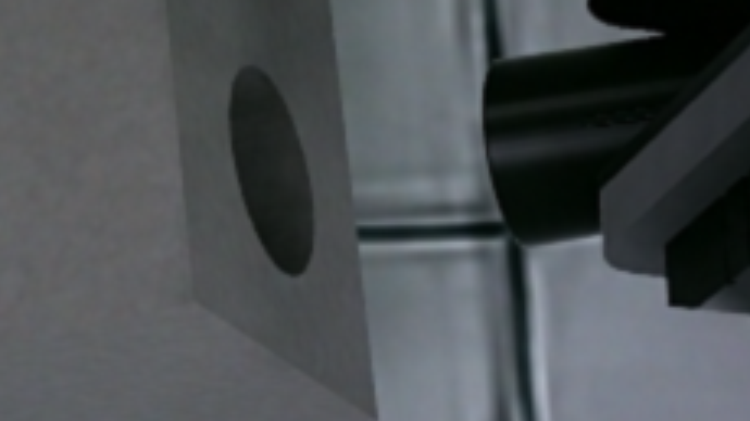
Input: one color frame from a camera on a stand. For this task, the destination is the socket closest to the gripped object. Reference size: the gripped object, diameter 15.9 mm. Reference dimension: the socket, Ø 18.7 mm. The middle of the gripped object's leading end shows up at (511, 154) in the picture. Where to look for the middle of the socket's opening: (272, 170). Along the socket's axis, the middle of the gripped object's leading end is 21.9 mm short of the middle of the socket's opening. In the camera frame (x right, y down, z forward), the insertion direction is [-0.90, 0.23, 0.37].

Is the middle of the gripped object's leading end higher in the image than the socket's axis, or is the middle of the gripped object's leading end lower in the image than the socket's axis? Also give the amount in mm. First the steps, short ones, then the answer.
Leading end at (511, 154), socket at (272, 170)
Gap along the axis ≈ 21.9 mm
Pushed straight in, it lands at (267, 210)
Its miss has a component of 37.9 px toward the bottom of the picture
Scale that way ≈ 11.66 px/mm
Offset = 37.9 / 11.66 = 3.3 mm
Answer: 3.3 mm lower

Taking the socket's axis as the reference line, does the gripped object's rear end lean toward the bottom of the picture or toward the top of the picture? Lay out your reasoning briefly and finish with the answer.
Leading end at (511, 154)
10 mm back along its center line: (628, 135)
If it were straight, that would be at (627, 127)
The difference has a component of 8.0 px toward the bottom of the picture
At about 12.28 px/mm, that's 8.0 / 12.28 = 0.7 mm
Its rear end leans asin(0.7 / 10) = 4° that way, so its leading end points toward the top of the picture
Answer: down

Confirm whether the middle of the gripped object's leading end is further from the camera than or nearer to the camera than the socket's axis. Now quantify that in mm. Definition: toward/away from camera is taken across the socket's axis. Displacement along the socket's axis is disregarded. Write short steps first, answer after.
Leading end at (511, 154), socket at (272, 170)
Gap along the axis ≈ 21.9 mm
Pushed straight in, it lands at (267, 210)
Its miss has a component of 14.1 px nearer to the camera
Scale that way ≈ 3.8 px/mm
Offset = 14.1 / 3.8 = 3.7 mm
Answer: 3.7 mm nearer
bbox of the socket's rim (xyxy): [229, 64, 314, 276]
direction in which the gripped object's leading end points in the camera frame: [-0.91, 0.17, 0.38]
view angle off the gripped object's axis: 75 degrees
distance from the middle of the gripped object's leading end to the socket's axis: 4.9 mm
